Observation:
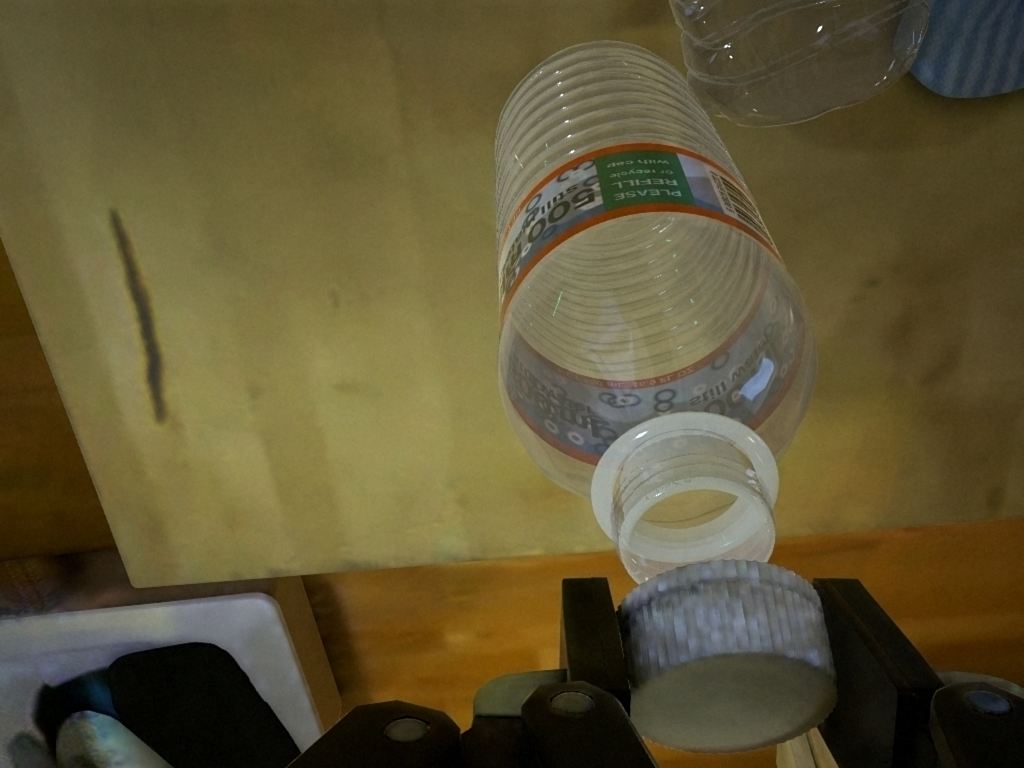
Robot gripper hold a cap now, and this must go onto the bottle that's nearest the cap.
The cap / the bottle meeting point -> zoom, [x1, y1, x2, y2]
[550, 370, 930, 750]
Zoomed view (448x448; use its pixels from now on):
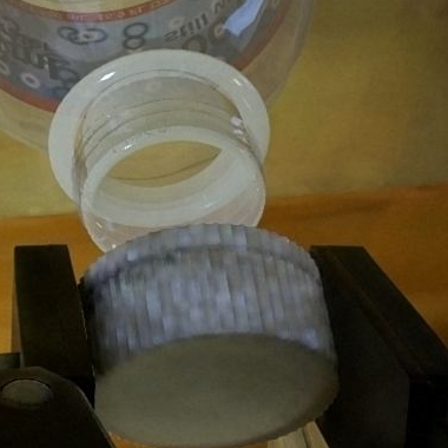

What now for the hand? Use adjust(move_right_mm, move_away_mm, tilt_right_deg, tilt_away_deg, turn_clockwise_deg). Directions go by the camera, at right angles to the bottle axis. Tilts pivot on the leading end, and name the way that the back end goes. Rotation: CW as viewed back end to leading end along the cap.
adjust(-0.2, 0.3, 3, -13, 0)

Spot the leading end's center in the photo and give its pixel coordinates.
[195, 290]

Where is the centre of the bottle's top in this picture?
[173, 205]

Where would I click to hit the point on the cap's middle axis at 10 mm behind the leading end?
[207, 363]

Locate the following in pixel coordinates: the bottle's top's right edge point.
[266, 186]

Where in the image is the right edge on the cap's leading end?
[319, 272]

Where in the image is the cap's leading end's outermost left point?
[75, 308]

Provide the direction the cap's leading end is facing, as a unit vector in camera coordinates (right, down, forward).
[-0.01, -0.72, 0.70]

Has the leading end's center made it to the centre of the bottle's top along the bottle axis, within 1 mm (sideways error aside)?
No

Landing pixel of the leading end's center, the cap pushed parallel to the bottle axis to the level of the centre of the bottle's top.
[174, 203]
